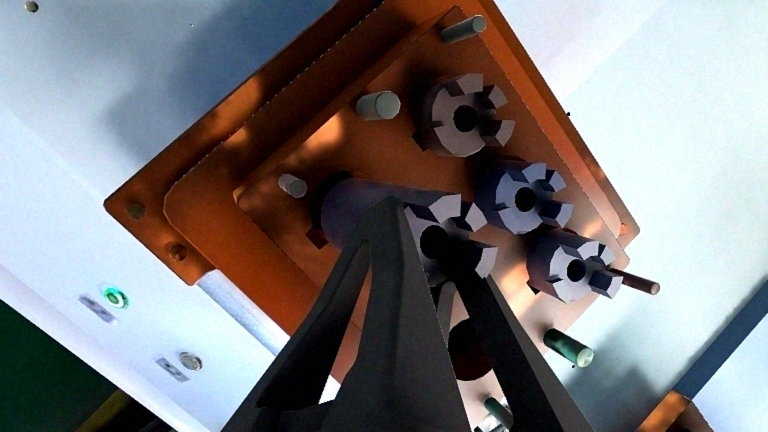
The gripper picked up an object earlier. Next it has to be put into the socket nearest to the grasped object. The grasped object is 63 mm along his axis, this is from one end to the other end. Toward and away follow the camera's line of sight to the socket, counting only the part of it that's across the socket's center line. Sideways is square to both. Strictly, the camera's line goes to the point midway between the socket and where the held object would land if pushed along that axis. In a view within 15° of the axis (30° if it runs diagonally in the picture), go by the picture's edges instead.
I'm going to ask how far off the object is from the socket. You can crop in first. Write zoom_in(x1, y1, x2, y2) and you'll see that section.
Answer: zoom_in(250, 140, 510, 400)
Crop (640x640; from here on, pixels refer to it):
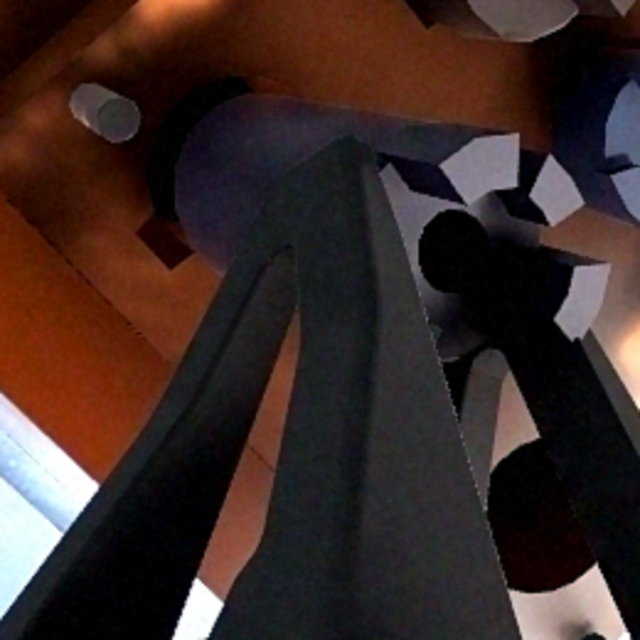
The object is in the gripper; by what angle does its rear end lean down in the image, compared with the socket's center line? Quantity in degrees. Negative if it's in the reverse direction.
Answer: -5
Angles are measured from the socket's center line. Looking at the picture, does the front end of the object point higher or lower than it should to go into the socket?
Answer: lower
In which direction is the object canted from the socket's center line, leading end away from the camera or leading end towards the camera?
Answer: towards
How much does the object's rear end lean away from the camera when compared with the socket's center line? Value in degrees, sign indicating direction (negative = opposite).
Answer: 9
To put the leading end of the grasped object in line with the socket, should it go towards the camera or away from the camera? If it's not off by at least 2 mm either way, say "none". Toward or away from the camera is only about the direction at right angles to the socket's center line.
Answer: towards
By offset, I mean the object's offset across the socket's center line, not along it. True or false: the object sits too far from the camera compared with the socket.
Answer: True
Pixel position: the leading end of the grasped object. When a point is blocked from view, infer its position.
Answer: (256, 186)
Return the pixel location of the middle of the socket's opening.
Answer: (231, 178)
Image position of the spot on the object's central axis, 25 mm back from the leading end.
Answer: (338, 211)
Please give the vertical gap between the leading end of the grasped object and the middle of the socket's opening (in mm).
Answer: 5.2
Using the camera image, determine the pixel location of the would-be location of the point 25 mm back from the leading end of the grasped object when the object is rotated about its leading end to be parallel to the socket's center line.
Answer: (307, 214)
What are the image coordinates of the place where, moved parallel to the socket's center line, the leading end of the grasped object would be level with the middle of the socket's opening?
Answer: (247, 181)
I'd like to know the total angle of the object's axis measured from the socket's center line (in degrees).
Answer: 10
